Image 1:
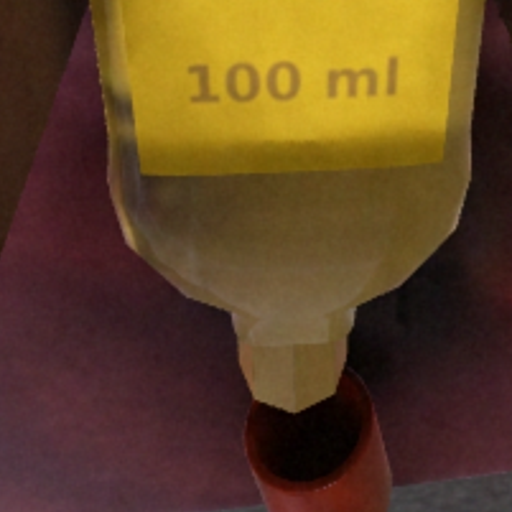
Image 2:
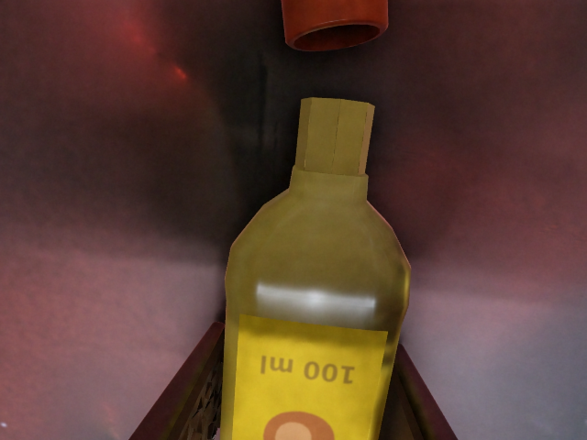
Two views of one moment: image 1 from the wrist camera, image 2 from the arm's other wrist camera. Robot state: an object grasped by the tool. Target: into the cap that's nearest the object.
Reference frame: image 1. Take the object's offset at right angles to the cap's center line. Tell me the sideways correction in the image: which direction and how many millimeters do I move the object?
Left, 0.8 mm
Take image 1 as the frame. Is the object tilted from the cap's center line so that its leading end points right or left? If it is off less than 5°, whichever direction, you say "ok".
left
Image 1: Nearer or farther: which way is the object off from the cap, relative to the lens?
Farther
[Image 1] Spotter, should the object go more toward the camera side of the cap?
Yes
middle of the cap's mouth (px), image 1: (307, 419)
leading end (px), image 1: (293, 358)
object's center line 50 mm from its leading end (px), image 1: (290, 85)
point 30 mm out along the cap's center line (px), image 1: (262, 285)
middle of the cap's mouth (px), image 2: (336, 38)
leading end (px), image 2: (337, 102)
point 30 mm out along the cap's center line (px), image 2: (346, 185)
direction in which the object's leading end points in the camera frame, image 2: [0.10, -0.96, -0.26]
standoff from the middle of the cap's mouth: 12.1 mm
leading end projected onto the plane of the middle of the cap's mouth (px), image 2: (333, 41)
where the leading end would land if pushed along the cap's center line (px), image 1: (309, 409)
